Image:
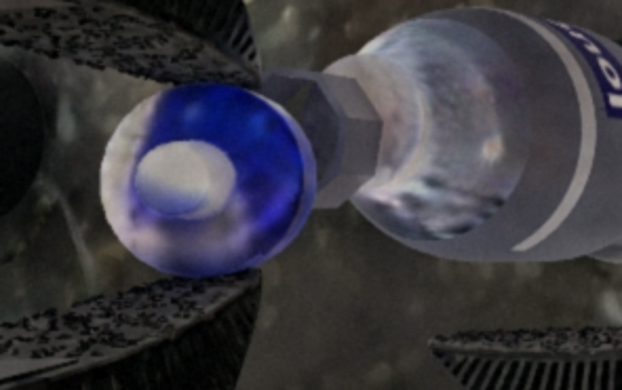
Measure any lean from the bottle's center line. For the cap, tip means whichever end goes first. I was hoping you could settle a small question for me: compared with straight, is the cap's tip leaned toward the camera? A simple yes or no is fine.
No

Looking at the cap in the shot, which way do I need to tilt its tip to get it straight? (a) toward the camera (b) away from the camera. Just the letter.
a

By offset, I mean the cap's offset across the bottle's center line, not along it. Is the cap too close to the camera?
No.

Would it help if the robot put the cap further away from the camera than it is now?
No

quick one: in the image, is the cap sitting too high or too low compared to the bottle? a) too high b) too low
b
